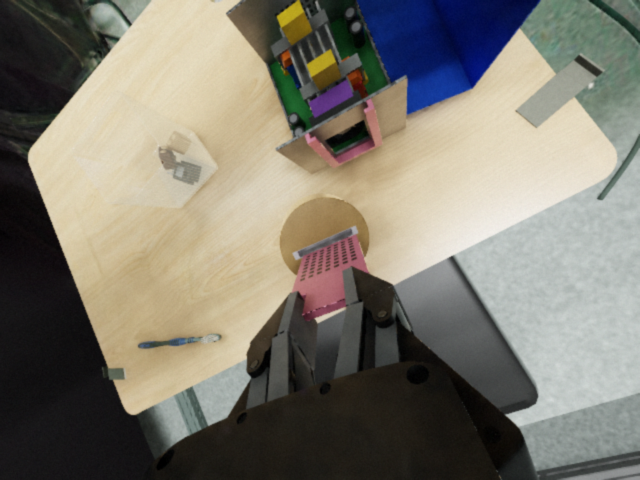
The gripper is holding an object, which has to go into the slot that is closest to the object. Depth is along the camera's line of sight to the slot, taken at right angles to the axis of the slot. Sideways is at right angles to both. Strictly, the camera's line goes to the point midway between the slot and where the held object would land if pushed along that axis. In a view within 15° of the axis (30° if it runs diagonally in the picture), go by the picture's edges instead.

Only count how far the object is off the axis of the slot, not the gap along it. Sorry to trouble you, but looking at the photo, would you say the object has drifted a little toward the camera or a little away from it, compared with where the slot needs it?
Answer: away
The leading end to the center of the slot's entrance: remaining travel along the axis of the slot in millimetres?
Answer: Hard to tell at this size: probably 0 to 24 mm. A closer look would settle it.
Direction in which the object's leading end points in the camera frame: [0.05, -0.29, 0.95]
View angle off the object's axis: 19 degrees
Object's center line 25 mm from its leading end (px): [329, 255]
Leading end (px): [330, 246]
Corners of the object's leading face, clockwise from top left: [303, 255], [355, 233], [356, 237], [305, 258]
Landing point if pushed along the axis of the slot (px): [328, 244]
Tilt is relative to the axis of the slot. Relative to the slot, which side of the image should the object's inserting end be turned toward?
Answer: Left
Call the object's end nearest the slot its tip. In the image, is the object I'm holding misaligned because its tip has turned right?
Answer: Yes
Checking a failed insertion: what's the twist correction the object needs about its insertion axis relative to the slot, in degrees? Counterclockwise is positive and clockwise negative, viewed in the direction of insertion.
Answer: -2°
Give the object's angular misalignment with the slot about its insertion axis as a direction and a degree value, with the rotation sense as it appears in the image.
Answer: anticlockwise 2 deg
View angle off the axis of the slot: 19 degrees
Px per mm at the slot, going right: 1.0
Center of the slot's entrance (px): [325, 243]
